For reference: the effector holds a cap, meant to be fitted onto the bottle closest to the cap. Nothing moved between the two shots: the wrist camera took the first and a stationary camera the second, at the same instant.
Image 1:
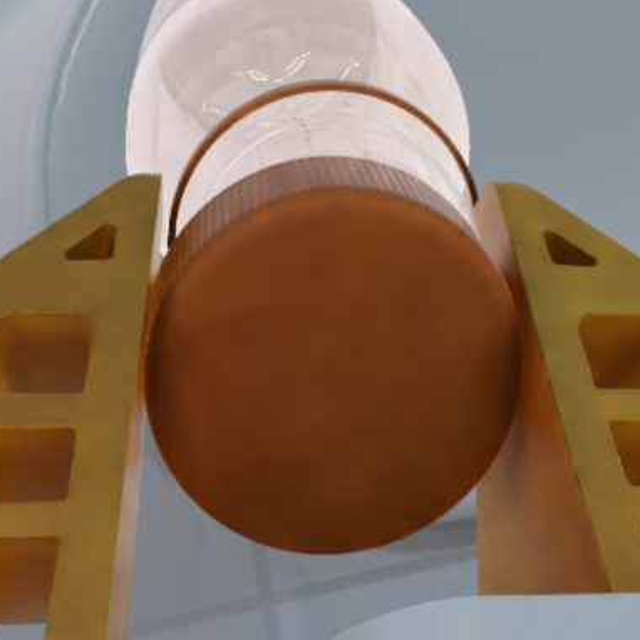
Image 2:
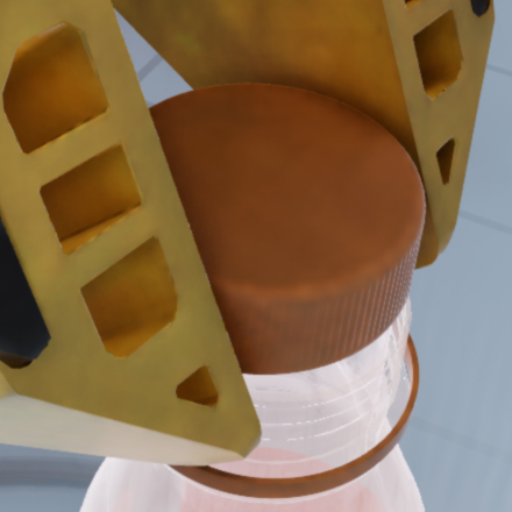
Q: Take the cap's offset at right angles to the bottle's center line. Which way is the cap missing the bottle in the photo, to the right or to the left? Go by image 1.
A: It's missing it to the left.
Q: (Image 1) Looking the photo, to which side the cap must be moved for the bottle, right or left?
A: Right
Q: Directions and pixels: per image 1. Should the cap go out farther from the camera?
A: No
